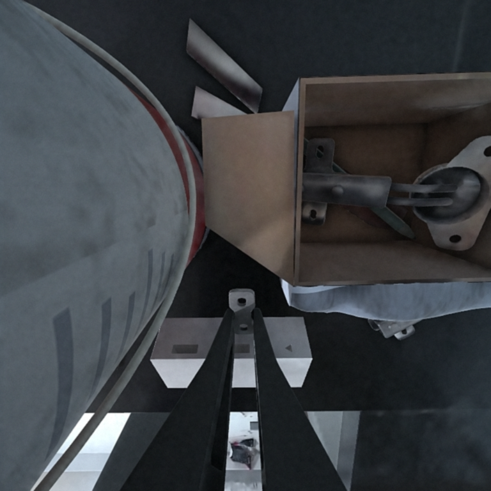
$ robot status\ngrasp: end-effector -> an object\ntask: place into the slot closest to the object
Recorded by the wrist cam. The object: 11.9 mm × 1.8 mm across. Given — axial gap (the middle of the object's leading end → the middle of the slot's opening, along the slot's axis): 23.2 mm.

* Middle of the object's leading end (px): (244, 333)
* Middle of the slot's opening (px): (237, 348)
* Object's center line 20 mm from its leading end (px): (242, 313)
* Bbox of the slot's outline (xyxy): [223, 344, 249, 353]
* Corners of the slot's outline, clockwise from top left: (224, 344), (249, 344), (249, 353), (223, 353)
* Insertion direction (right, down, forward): [0.01, 0.77, 0.64]
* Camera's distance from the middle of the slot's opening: 15.6 cm
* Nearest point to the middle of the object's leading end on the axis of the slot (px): (235, 328)
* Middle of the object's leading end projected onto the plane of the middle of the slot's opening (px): (244, 353)
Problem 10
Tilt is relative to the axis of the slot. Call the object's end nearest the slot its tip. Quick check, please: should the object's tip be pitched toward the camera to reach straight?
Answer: Yes
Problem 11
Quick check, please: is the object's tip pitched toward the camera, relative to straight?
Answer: No
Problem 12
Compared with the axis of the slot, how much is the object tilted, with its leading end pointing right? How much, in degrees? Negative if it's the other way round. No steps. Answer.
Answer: 1
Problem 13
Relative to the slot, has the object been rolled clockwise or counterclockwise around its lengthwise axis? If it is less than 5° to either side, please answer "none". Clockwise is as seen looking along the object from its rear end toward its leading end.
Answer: none
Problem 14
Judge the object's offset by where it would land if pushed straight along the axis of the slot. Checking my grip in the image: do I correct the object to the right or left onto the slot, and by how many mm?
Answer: Left, 5 mm
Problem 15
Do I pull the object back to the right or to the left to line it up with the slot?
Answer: left
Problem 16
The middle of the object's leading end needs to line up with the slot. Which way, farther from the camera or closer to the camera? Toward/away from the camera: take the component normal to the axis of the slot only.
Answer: Farther
